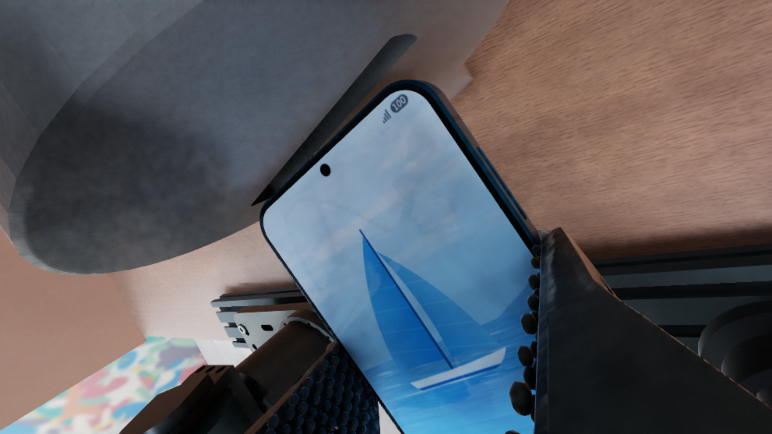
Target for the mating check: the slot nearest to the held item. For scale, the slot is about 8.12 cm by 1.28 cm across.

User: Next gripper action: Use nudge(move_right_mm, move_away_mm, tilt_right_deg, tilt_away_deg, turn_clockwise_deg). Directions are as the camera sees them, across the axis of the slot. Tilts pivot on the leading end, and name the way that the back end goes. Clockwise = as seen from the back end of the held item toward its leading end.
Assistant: nudge(0.5, 2.3, 1, 0, -8)
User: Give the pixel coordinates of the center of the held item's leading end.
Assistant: (323, 148)
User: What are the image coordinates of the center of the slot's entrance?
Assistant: (318, 137)
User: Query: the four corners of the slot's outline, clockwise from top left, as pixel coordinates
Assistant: (394, 33), (421, 34), (276, 195), (249, 207)
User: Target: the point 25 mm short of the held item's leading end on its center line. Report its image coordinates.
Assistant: (371, 219)
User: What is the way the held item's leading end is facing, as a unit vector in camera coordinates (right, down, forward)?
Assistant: [-0.56, -0.83, -0.03]
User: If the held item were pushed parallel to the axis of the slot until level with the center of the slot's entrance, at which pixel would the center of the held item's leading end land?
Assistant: (315, 136)
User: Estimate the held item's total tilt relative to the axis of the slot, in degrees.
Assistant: 1
